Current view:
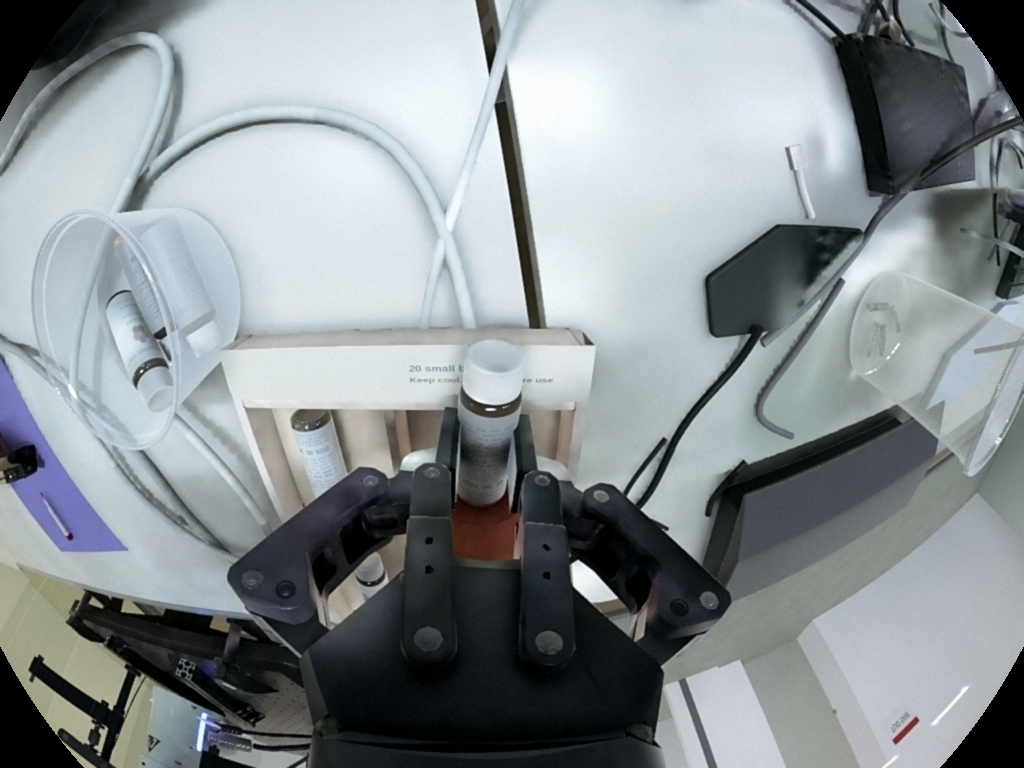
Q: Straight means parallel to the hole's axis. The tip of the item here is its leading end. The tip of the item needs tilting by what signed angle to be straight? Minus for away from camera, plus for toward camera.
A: +11.4°

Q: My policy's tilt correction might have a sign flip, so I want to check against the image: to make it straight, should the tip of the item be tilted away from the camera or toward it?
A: The tip should be tilted toward the camera.

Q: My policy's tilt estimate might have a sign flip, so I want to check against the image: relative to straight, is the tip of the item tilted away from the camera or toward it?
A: The tip is tilted away from the camera.

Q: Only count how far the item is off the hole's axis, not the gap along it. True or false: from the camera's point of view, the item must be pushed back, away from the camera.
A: True

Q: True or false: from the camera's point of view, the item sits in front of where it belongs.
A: True

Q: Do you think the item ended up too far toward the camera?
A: Yes

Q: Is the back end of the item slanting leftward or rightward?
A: It slants rightward.

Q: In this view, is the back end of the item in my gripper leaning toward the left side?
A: No

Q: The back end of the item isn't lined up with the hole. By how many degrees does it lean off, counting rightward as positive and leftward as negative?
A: +4.8°
